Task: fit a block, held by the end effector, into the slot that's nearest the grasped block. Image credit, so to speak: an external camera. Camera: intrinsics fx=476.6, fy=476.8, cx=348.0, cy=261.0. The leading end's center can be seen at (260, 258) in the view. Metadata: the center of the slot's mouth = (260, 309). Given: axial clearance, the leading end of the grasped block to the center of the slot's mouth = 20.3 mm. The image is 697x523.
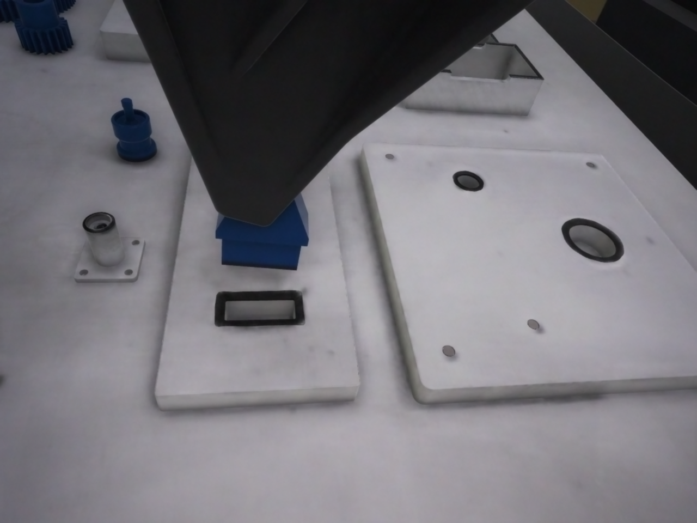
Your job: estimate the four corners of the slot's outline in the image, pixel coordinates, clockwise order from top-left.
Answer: (225, 299), (294, 298), (296, 319), (224, 320)

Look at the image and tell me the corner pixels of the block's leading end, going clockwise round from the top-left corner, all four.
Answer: (224, 245), (296, 252), (296, 270), (221, 264)

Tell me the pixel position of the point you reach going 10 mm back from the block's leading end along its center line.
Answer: (263, 228)

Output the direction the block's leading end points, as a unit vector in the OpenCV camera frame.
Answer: [-0.20, 0.67, 0.71]

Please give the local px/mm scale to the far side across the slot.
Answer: 2.9

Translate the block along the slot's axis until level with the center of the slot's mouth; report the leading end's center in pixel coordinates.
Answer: (260, 307)

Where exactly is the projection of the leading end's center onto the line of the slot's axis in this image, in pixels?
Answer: (260, 259)

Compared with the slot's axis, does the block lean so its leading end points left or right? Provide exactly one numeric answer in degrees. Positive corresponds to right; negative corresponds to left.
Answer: -4

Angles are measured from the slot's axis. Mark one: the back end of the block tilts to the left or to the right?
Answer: right

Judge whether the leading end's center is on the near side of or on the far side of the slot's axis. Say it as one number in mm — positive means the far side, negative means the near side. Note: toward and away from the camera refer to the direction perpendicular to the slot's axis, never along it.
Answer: 0.5

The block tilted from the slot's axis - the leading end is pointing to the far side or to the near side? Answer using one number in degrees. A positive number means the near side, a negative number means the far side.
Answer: 0

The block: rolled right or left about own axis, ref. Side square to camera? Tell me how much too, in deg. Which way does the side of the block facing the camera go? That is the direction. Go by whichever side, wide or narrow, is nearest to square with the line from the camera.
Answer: right, 1°

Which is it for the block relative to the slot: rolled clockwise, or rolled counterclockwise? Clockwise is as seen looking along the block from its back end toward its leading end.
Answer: clockwise

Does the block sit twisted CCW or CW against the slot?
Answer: It sits twisted 3° CW.
